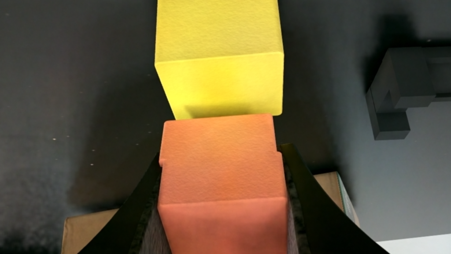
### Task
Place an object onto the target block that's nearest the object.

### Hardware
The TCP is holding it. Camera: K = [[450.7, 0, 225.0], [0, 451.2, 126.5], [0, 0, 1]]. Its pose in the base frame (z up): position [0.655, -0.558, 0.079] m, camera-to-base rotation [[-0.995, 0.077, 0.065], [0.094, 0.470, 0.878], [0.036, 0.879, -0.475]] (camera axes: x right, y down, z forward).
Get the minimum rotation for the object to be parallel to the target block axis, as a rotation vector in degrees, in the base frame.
[-19, 0, 0]
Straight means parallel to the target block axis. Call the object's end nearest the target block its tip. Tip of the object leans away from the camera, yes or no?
Yes
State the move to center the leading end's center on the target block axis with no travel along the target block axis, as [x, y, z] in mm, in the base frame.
[-2.7, -20.0, 0.0]
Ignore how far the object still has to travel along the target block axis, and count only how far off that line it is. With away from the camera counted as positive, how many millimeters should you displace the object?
-20.1 mm
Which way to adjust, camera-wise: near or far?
Near.
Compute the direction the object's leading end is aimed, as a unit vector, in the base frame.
[0.00, 0.33, -0.95]
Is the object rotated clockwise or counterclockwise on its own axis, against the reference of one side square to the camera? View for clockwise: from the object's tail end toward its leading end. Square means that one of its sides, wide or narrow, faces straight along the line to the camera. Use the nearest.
counterclockwise
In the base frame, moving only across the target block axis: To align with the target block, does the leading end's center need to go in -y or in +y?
-y
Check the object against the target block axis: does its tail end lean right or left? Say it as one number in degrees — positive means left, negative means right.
1.4
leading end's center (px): (223, 155)
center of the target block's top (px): (224, 92)
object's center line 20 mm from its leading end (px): (223, 204)
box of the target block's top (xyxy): [152, 51, 284, 124]
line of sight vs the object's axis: 46.2°
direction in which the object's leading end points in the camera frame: [0.00, -0.68, 0.74]
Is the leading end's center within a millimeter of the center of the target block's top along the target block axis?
no
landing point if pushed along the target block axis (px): (222, 124)
